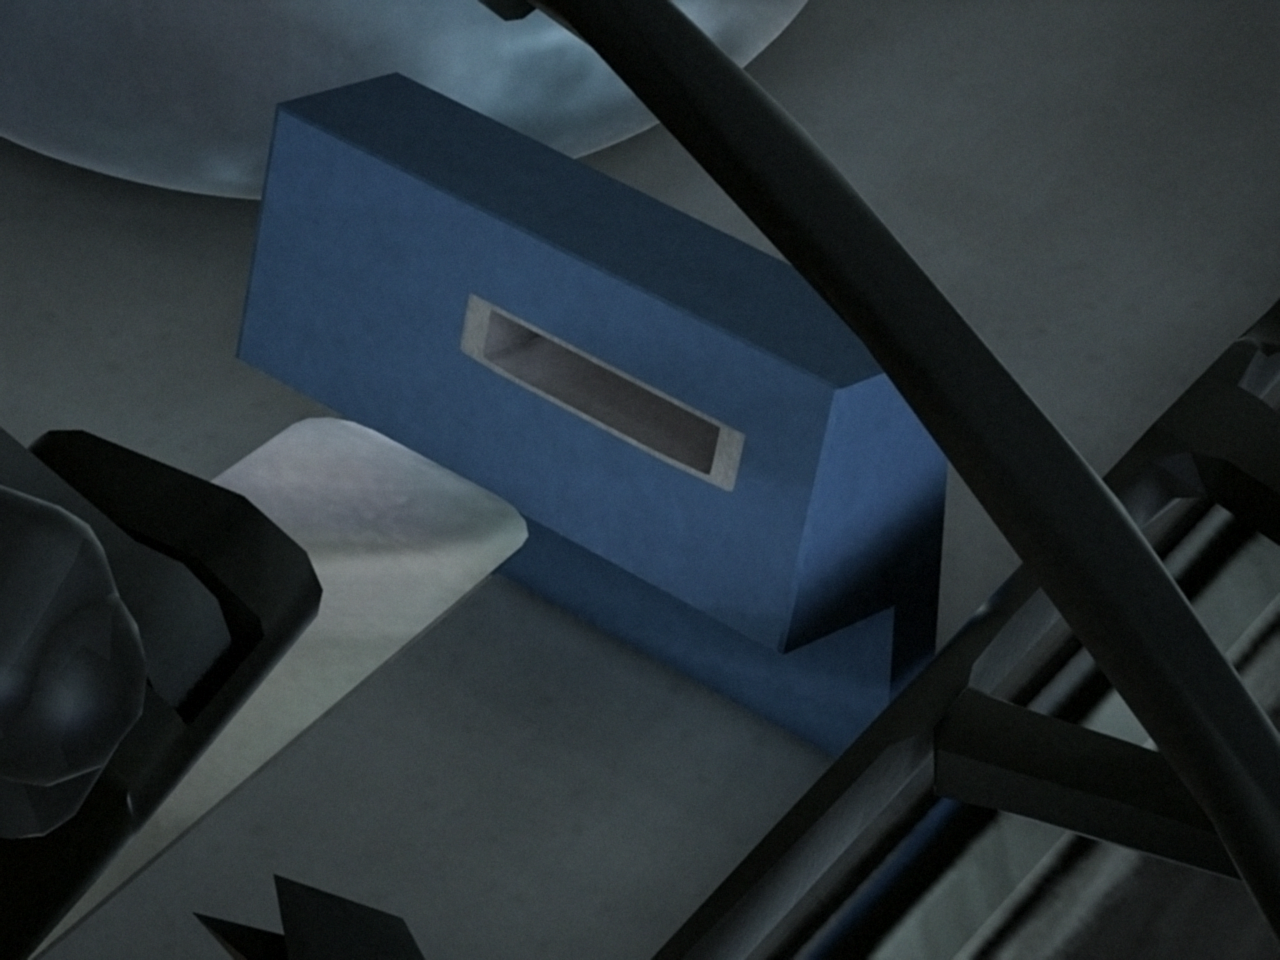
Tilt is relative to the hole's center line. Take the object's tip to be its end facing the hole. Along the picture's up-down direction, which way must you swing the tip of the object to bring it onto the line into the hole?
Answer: Downward

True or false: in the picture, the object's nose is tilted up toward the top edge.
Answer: True

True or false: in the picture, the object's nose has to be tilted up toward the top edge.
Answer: False

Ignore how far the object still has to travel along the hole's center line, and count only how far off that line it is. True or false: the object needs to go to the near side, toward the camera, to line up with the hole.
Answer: False

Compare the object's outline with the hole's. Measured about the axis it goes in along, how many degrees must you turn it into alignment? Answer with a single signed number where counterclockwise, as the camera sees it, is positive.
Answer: +8 degrees

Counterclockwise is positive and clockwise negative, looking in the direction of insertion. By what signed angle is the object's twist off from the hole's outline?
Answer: -8°

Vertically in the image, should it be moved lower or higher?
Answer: Higher

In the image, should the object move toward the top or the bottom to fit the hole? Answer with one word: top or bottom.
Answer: top

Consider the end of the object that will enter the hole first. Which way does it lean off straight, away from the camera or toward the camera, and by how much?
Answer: Away from the camera, 9°

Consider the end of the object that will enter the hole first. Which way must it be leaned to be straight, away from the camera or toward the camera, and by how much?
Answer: Toward the camera, 9°
